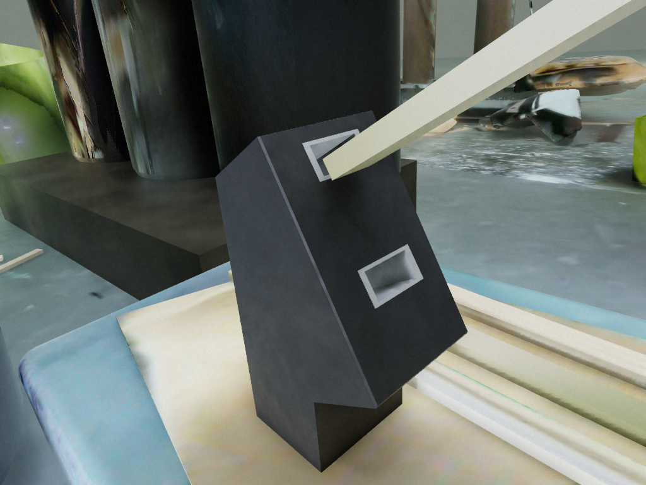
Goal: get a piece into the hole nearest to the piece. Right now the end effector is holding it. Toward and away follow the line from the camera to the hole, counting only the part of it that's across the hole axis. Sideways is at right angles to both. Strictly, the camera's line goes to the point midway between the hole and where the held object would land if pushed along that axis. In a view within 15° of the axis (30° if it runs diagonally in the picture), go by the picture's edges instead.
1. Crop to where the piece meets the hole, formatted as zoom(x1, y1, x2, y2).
zoom(210, 0, 480, 270)
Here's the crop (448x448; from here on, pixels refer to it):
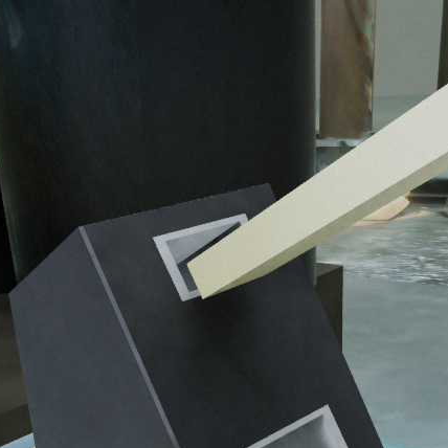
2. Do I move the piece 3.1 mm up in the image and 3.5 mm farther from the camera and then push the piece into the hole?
Yes. It's already straight, so go ahead.
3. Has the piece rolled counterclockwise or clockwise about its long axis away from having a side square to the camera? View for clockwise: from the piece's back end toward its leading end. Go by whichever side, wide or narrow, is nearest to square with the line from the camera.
Clockwise
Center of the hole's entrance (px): [215, 255]
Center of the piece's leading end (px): [225, 270]
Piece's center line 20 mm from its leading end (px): [309, 217]
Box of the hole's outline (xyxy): [165, 220, 261, 292]
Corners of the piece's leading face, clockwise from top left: [185, 264], [248, 243], [263, 276], [201, 299]
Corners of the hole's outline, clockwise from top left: [165, 240], [240, 220], [261, 268], [187, 292]
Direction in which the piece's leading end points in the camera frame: [-0.55, 0.23, 0.80]
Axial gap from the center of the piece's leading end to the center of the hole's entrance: 3.8 mm
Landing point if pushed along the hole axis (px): [212, 279]
